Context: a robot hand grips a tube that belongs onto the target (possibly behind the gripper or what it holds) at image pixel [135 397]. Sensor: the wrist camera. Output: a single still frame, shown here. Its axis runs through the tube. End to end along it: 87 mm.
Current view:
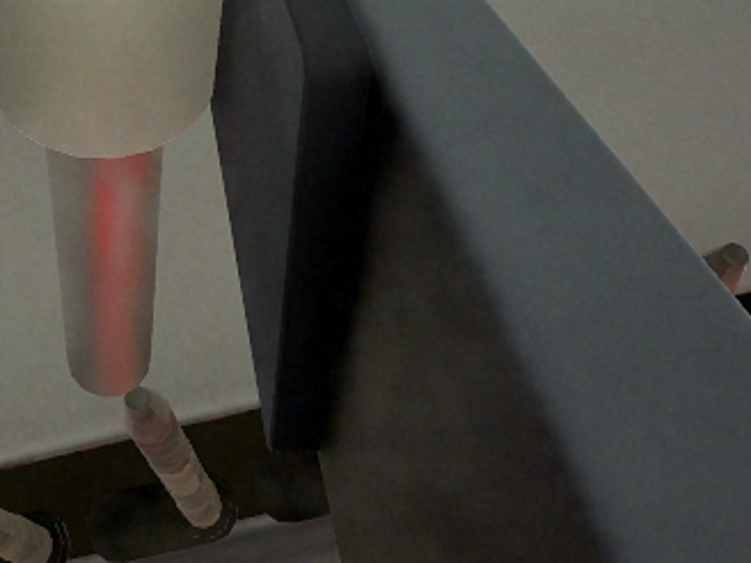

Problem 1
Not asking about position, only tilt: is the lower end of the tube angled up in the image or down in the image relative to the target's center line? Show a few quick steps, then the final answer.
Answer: Lower end at (109, 355)
50 mm back along its center line: (105, 159)
If it were straight, that would be at (31, 229)
The difference has a component of 69.6 px up in the image
At about 9.01 px/mm, that's 69.6 / 9.01 = 7.7 mm
Its top leans asin(7.7 / 50) = 9° that way, so its lower end points down in the image
So: Down
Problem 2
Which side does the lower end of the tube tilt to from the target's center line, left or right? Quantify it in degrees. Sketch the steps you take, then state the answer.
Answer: Lower end at (109, 355)
50 mm back along its center line: (105, 159)
If it were straight, that would be at (31, 229)
The difference has a component of 70.1 px right
At about 9.51 px/mm, that's 70.1 / 9.51 = 7.4 mm
Its top leans asin(7.4 / 50) = 9° that way, so its lower end points left
So: 9° left
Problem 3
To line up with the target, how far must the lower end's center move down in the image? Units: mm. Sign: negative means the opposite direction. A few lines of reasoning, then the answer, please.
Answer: Lower end at (109, 355), target at (135, 397)
Gap along the axis ≈ 28.0 mm
Pushed straight on, it lands at (135, 398)
Its miss has a component of 0.3 px down in the image
Scale that way ≈ 6.23 px/mm
Offset = 0.3 / 6.23 = 0.0 mm
So: 0.0
